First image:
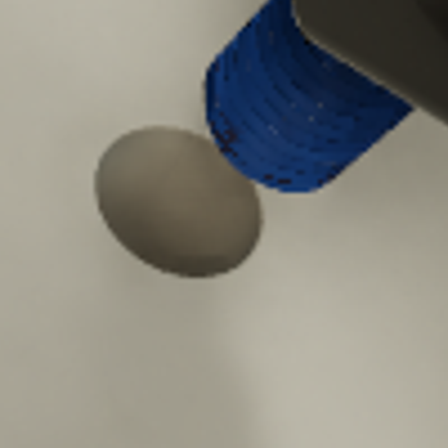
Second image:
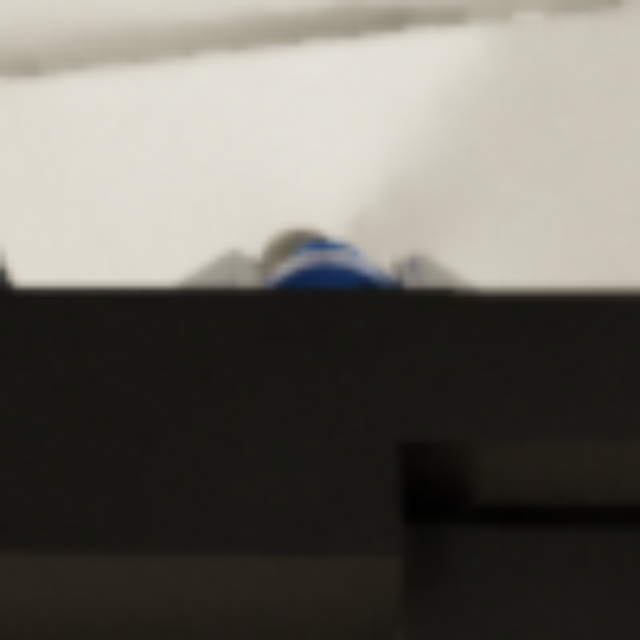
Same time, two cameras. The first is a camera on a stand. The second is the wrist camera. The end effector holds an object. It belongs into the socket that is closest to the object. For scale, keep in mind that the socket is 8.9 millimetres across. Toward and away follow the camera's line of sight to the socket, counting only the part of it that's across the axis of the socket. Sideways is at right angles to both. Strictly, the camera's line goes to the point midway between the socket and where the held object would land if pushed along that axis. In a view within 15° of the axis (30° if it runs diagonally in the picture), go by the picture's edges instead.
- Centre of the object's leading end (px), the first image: (276, 115)
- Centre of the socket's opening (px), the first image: (179, 198)
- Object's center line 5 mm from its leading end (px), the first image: (319, 73)
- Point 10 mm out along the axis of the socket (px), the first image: (246, 94)
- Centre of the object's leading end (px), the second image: (327, 282)
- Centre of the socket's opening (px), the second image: (304, 274)
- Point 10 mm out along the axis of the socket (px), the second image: (305, 275)
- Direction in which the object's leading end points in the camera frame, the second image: [0.03, -0.05, 1.00]
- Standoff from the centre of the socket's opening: 8 mm
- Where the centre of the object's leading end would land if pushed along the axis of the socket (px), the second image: (324, 281)
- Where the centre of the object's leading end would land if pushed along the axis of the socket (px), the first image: (218, 202)
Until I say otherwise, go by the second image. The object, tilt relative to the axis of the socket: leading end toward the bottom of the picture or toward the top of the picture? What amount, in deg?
9° up
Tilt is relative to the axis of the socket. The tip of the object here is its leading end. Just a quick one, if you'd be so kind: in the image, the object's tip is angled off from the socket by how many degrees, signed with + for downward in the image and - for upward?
-9°
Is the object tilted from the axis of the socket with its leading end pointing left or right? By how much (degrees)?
2° right
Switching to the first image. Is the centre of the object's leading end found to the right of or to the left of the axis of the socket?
Right
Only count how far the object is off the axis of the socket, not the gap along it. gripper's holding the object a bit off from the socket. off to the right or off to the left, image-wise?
to the right
